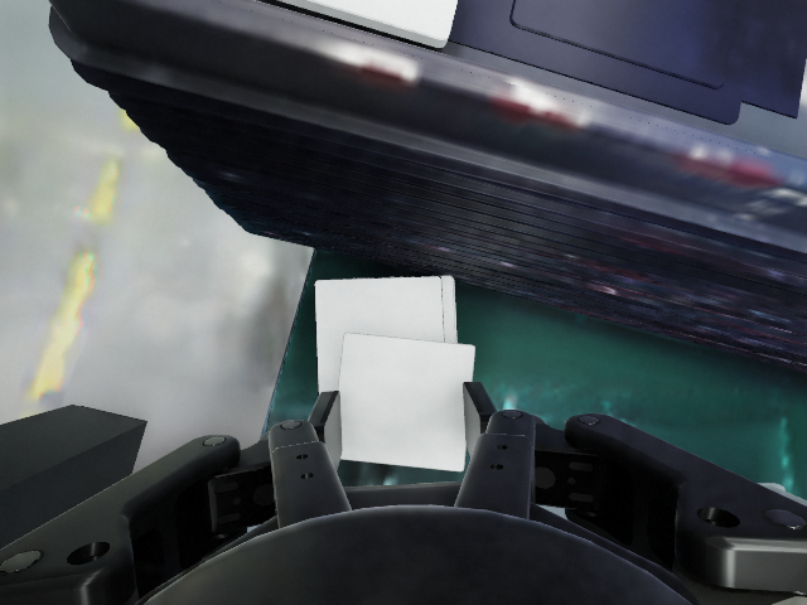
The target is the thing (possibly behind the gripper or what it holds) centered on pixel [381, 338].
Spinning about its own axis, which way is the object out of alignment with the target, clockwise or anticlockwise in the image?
It's out clockwise.

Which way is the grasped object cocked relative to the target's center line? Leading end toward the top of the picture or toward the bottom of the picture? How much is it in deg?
Can't tell exactly from this view: probably between 25° up and 5° down. A closer look or another angle would help.

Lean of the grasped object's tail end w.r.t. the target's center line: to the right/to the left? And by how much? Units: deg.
Unclear from this view: probably between 30° left and 0°. A closer look or another angle would help.

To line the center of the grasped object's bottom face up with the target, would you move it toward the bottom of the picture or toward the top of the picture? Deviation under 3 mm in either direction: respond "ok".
Up

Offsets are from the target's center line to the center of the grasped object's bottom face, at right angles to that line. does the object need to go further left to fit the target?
yes

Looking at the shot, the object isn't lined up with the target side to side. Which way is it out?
Right

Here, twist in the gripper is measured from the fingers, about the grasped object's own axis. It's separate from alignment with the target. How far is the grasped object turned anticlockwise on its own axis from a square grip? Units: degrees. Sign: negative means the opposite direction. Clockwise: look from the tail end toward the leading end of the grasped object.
-9
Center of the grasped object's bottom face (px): [403, 400]
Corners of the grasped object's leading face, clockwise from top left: [344, 331], [475, 345], [463, 470], [331, 456]
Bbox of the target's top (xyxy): [313, 274, 448, 404]
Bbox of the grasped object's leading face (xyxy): [331, 331, 475, 470]
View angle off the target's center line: 4°
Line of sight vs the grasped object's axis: 9°
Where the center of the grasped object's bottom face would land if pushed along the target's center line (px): [402, 398]
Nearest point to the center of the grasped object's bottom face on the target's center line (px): [382, 338]
